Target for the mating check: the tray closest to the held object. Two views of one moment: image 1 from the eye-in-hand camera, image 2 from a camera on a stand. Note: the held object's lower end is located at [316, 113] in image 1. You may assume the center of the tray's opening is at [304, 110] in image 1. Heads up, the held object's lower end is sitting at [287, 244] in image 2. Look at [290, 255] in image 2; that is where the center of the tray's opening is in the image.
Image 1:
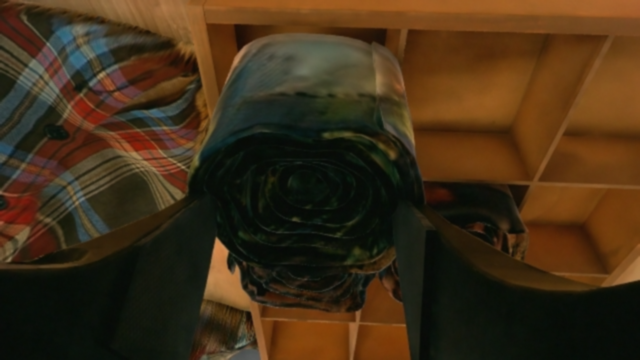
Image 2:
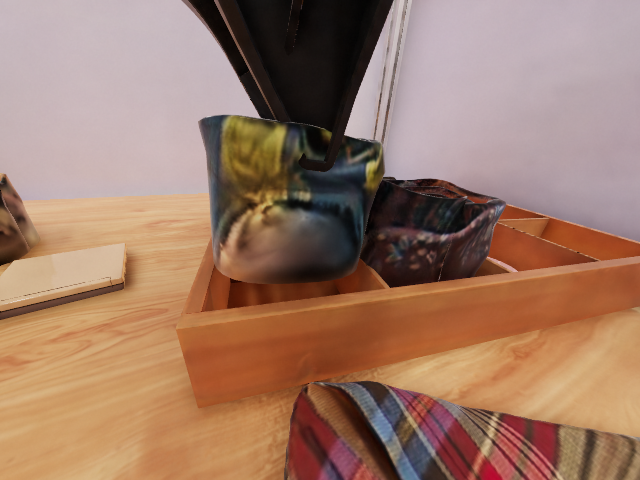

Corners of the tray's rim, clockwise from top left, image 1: [205, 21], [402, 27], [379, 176], [232, 170]
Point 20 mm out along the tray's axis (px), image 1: [301, 134]
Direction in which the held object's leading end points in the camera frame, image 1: [0.04, -0.73, 0.69]
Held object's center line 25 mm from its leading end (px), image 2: [290, 204]
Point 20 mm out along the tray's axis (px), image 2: [290, 223]
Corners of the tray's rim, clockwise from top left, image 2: [223, 231], [334, 227], [387, 289], [200, 313]
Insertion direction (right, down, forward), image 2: [-0.06, 0.90, 0.42]
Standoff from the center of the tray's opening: 4.4 mm
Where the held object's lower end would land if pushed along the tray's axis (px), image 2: [287, 251]
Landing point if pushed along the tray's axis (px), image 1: [316, 108]
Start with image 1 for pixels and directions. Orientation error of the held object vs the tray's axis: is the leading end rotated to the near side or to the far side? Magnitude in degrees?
4 deg to the near side
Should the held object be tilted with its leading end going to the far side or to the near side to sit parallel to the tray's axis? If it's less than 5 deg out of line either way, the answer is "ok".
ok
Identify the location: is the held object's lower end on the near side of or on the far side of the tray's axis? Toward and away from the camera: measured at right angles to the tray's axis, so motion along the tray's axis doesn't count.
Near side
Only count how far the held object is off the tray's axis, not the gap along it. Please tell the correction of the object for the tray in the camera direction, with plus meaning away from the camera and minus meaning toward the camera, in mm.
+1.7 mm
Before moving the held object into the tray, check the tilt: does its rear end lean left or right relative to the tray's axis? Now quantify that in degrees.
0 deg
